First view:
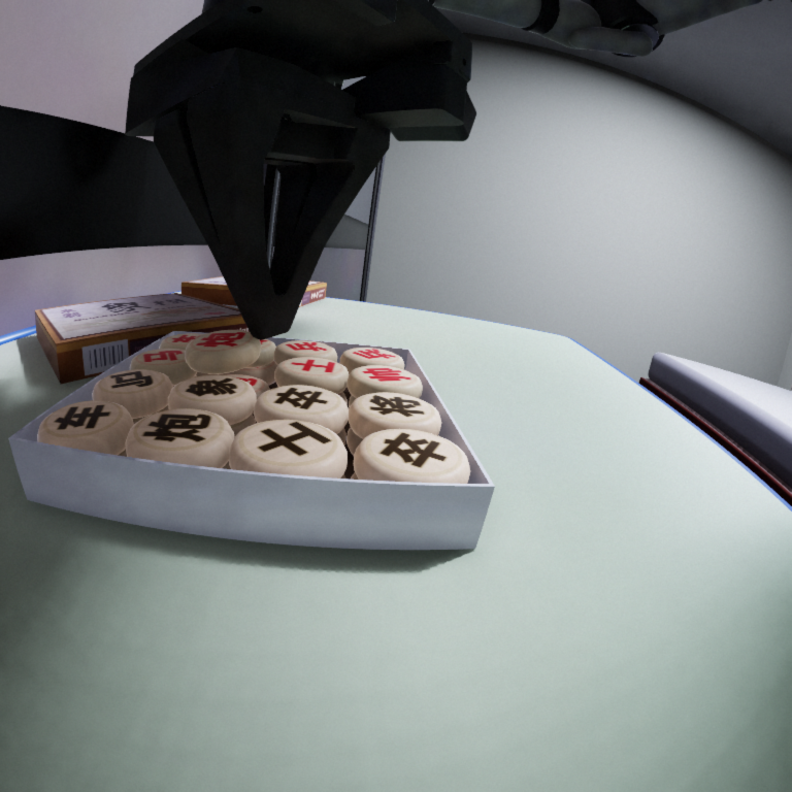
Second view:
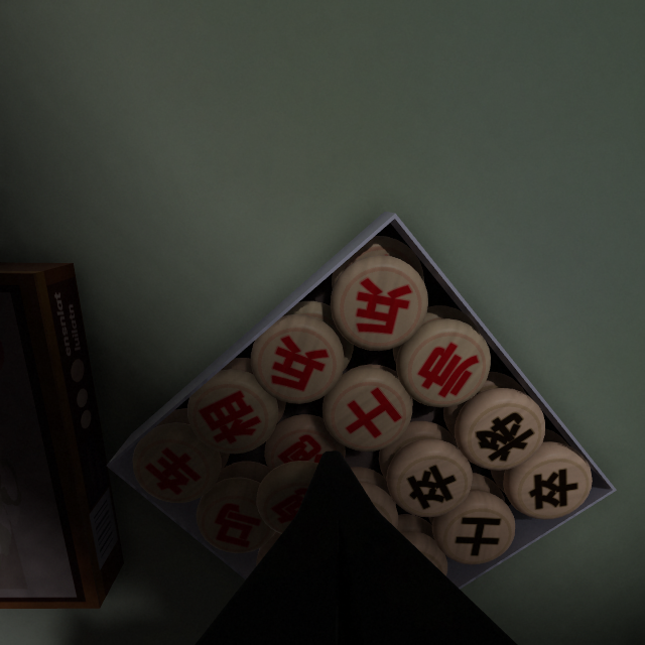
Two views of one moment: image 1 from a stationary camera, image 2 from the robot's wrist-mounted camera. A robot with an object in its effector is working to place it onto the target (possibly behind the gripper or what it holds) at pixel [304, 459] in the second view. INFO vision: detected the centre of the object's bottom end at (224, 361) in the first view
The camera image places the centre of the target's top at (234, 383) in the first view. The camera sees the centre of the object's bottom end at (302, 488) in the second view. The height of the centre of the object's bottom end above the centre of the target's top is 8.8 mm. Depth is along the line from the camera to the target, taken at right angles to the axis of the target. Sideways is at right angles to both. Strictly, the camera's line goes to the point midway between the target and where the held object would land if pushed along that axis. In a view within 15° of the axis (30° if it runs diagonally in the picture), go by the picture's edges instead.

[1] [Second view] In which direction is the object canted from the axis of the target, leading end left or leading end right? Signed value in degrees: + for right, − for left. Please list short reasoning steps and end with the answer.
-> Leading end at (302, 488)
10 mm back along its center line: (301, 516)
If it were straight, that would be at (301, 513)
The difference has a component of 0.3 px right
At about 3.53 px/mm, that's 0.3 / 3.53 = 0.1 mm
Its back end leans asin(0.1 / 10) = 1° that way, so its leading end points left
=> -1

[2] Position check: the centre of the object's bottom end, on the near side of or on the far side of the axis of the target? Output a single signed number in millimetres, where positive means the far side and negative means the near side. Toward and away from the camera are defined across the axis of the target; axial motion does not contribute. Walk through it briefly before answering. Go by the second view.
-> The second view: leading end at (302, 488), target at (304, 459)
The first view: leading end at (224, 361), target at (234, 383)
Let g be the gap along the axis, d the offset away from the second view's camera, and s the offset to the right in the second view
s ≈ -0.2 mm
In the second view it looks 8.5 mm out along the axis: 0.58 g + 0.81 d = 8.5
In the first view it looks 7.7 mm out along the axis: 0.94 g - 0.17 d - 0.29 s = 7.7
Solving: g = 8.9 mm, d = 4.1 mm
=> 4.1

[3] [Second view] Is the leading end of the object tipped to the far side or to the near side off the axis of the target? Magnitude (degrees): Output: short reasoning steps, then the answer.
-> If it were straight, the object would be seen about 39° from end-on
It's seen about 47° from end-on
Its back end leans 47 - 39 = 8° to the far side, so its leading end points to the near side
=> near side, 8°

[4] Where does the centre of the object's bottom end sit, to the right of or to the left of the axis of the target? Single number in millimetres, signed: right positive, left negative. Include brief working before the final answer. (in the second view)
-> Leading end at (302, 488), target at (304, 459)
Gap along the axis ≈ 8.8 mm
Pushed straight on, it lands at (303, 470)
Its miss has a component of 0.7 px left
Scale that way ≈ 3.08 px/mm
Offset = 0.7 / 3.08 = 0.2 mm
=> -0.2

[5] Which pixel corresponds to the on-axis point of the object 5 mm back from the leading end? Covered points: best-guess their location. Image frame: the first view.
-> (222, 347)

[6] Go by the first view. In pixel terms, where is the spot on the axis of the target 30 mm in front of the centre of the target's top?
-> (236, 299)

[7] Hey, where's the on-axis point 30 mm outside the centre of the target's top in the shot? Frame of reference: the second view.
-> (300, 532)

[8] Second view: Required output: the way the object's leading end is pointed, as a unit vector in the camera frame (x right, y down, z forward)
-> [-0.01, -0.43, 0.90]

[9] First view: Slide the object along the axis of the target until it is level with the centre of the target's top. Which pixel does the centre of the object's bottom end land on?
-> (224, 385)
